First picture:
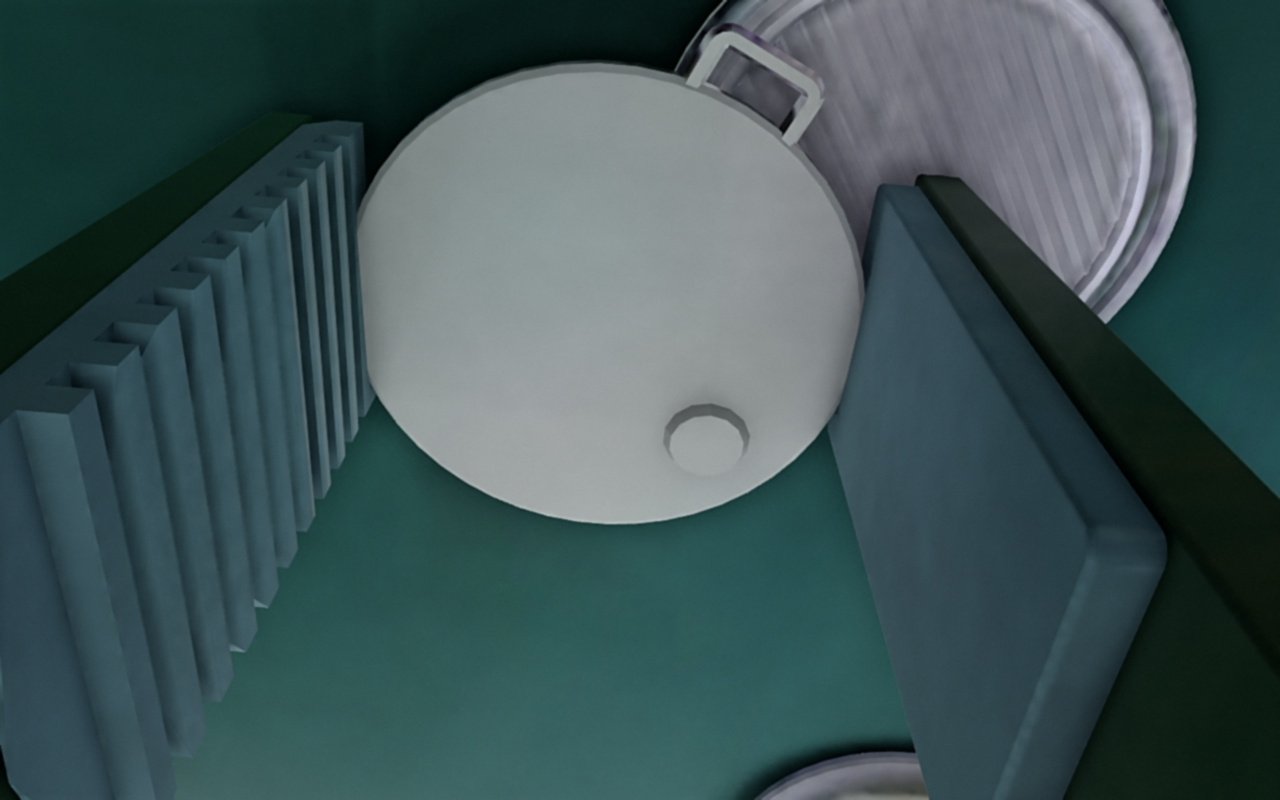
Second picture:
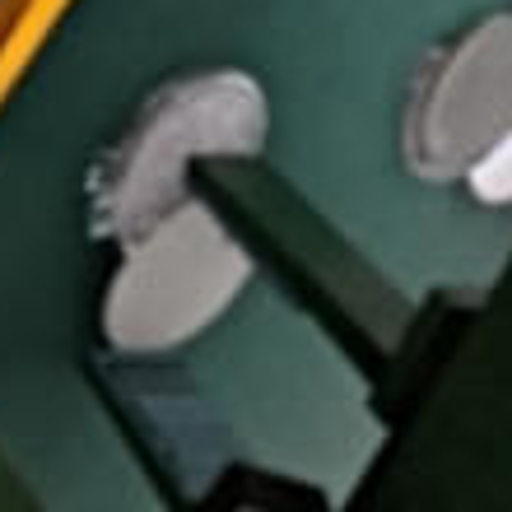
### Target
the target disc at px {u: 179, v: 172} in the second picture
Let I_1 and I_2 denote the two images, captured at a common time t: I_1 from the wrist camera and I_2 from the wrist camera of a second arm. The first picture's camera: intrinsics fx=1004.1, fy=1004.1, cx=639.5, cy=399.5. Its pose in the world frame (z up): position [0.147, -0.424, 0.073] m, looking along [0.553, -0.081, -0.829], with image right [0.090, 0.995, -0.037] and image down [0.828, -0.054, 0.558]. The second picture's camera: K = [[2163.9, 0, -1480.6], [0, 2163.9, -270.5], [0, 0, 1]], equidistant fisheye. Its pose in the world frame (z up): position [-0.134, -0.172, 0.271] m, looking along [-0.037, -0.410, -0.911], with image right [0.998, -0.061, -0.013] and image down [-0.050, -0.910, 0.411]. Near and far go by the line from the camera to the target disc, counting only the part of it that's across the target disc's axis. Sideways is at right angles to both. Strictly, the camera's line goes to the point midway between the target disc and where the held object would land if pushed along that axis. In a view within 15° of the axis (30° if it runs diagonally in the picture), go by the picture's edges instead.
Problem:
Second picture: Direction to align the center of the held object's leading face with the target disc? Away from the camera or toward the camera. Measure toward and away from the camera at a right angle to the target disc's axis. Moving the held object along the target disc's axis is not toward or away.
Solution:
Toward
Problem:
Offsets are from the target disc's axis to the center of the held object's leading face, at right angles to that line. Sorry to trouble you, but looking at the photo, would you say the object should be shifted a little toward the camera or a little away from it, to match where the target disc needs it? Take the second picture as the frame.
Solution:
toward
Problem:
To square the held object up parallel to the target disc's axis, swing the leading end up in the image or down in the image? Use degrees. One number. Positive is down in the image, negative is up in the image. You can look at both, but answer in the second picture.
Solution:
0.8
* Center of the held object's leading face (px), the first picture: [617, 297]
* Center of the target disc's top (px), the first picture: [906, 172]
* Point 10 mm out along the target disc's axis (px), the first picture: [933, 226]
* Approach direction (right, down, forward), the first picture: [0.04, -0.56, 0.83]
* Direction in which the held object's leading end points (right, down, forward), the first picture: [0.05, -0.55, 0.83]
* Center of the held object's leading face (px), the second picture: [177, 265]
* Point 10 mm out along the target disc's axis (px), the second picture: [206, 201]
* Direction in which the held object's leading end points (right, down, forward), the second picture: [0.02, -0.42, 0.91]
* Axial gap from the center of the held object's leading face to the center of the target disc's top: 0.2 cm
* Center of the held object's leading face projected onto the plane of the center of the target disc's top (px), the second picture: [172, 259]
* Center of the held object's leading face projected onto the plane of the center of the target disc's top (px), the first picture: [619, 285]
